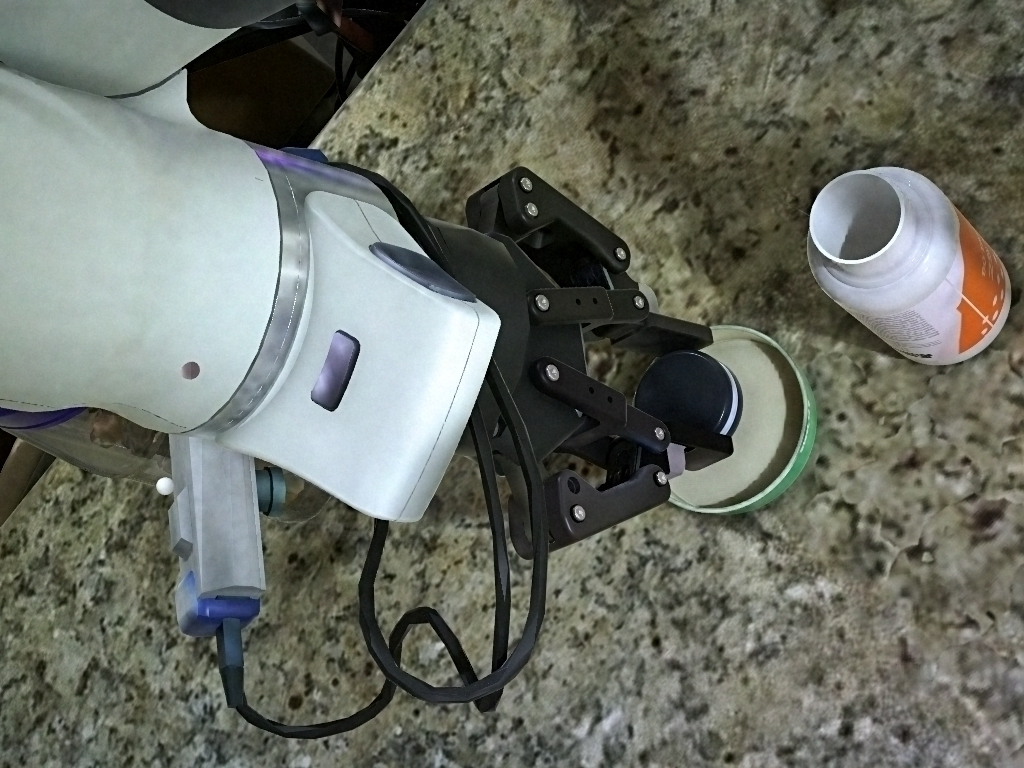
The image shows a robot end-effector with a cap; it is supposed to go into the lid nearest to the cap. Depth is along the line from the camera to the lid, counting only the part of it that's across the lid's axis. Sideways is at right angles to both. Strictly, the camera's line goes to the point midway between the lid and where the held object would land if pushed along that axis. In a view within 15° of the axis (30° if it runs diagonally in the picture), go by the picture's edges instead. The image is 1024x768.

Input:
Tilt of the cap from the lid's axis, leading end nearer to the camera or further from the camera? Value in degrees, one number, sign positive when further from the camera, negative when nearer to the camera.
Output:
-1

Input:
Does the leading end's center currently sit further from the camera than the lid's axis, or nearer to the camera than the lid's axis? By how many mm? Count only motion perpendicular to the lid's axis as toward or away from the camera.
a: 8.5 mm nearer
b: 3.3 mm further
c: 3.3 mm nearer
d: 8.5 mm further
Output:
d

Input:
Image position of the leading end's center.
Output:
x=695, y=407

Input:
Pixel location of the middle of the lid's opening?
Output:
x=715, y=417

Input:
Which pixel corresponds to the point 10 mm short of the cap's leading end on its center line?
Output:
x=684, y=401

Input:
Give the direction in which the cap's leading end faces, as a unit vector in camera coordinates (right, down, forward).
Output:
[0.51, 0.23, 0.83]

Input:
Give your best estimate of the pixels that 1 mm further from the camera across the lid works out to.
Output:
2.4

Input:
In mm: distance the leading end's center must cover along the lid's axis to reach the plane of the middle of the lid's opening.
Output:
2.2 mm

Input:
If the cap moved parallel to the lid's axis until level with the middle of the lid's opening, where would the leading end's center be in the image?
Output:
x=697, y=409

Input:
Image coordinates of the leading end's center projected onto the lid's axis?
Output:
x=713, y=416

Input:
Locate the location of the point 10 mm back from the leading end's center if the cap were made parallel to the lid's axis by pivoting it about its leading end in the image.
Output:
x=684, y=402
